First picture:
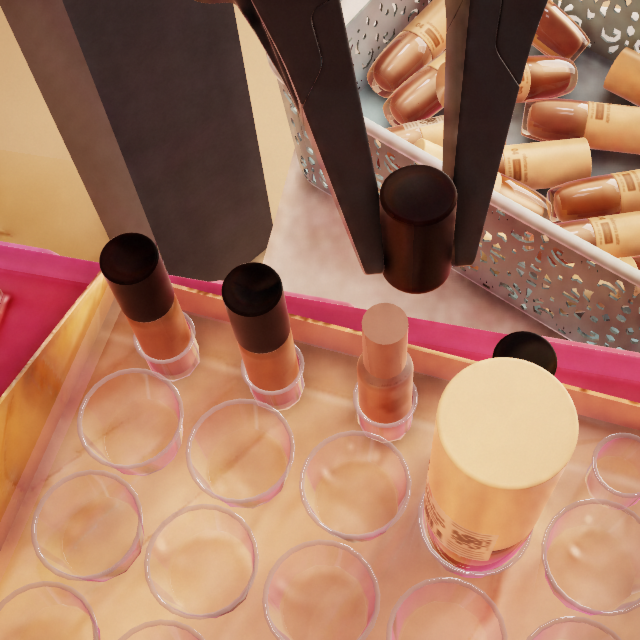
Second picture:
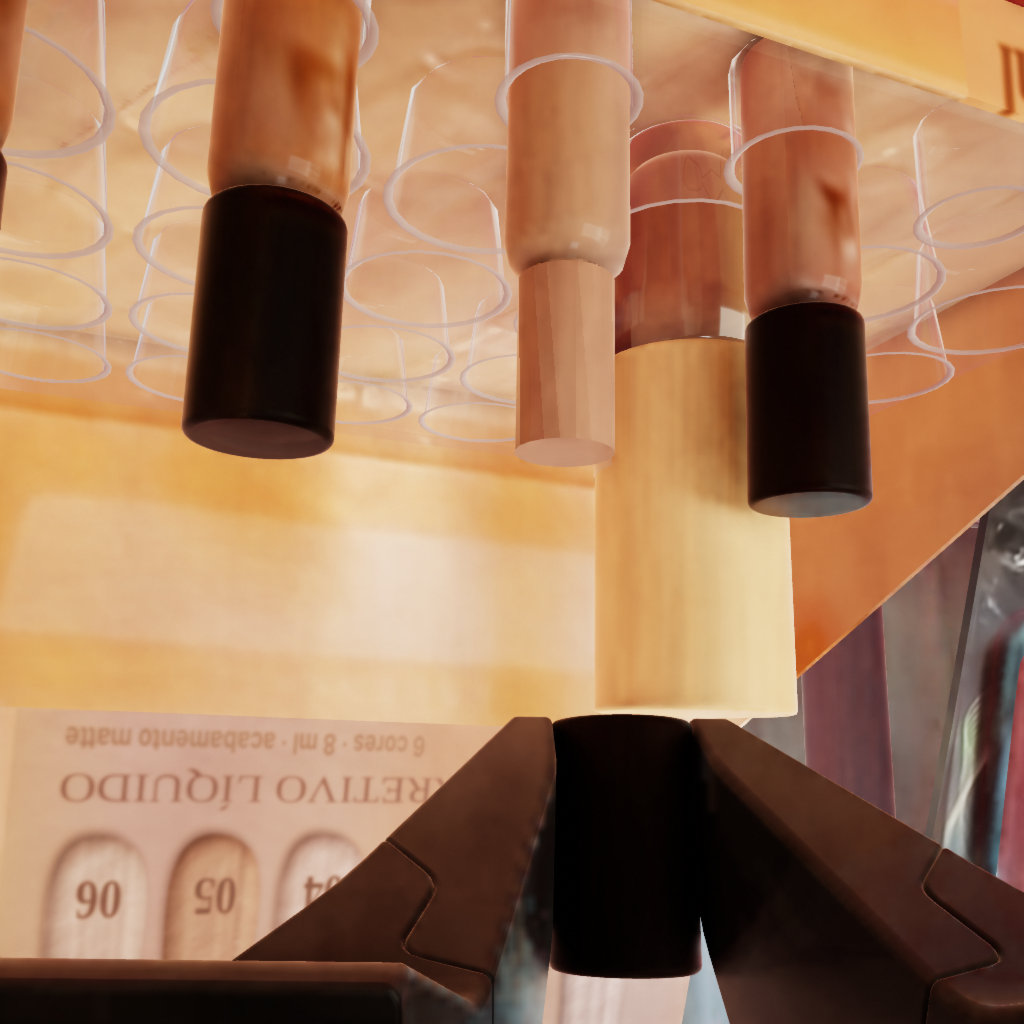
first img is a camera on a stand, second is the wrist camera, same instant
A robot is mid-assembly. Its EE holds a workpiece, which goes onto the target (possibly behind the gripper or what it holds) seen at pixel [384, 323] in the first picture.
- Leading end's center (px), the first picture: (415, 265)
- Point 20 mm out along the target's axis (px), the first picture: (385, 283)
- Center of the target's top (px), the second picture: (564, 453)
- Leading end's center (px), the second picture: (620, 722)
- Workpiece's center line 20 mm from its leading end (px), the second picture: (625, 929)
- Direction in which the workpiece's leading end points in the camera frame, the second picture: [0.01, -0.95, 0.32]
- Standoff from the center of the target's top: 29 mm
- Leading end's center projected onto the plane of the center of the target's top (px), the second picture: (619, 457)
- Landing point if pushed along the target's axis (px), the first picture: (411, 326)

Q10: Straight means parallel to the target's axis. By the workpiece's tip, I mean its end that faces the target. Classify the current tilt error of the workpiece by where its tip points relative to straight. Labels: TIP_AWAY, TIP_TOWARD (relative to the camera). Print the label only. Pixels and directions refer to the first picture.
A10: TIP_TOWARD

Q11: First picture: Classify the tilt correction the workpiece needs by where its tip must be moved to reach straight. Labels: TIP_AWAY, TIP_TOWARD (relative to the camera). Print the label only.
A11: TIP_AWAY

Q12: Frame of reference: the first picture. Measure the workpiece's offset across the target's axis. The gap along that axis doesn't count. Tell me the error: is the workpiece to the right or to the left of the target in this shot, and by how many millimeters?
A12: To the right, 6 millimeters

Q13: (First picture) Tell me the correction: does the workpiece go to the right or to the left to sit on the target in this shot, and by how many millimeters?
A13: To the left, 6 millimeters
